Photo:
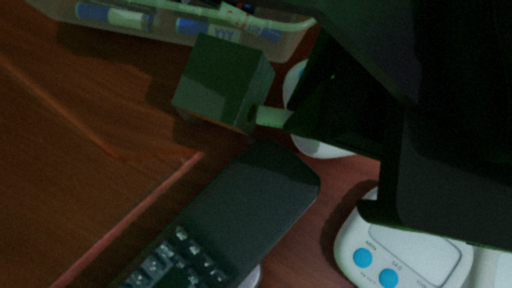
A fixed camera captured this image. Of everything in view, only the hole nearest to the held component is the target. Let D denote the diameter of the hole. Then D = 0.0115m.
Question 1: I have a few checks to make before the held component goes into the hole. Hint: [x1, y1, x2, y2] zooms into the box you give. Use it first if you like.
[210, 50, 310, 150]
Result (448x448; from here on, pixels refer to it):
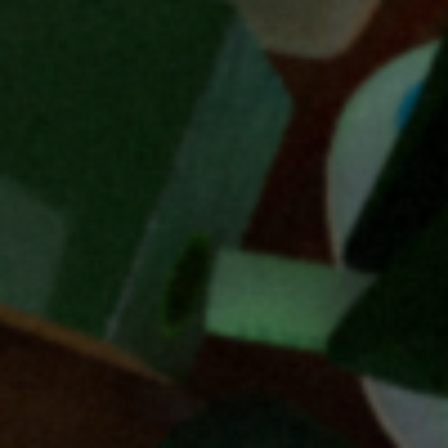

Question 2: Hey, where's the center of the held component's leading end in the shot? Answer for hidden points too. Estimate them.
(209, 289)

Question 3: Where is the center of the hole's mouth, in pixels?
(186, 284)

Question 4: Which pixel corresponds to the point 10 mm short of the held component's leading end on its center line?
(291, 302)

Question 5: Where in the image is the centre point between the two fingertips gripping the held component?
(380, 316)

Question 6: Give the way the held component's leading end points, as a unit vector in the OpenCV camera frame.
[-0.98, -0.17, 0.06]

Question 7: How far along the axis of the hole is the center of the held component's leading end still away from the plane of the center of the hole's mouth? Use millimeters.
2.0 mm

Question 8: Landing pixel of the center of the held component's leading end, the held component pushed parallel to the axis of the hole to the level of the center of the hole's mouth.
(194, 283)

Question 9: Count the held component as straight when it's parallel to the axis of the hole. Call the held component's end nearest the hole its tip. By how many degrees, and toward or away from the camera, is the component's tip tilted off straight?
13 degrees, toward the camera.

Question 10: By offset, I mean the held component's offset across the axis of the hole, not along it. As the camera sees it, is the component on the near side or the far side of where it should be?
the far side

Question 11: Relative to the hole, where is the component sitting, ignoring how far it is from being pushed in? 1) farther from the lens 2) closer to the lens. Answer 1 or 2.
1

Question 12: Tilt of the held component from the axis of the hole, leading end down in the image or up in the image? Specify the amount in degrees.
10° down

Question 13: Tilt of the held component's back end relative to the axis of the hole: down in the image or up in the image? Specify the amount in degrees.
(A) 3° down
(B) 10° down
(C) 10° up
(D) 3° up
C
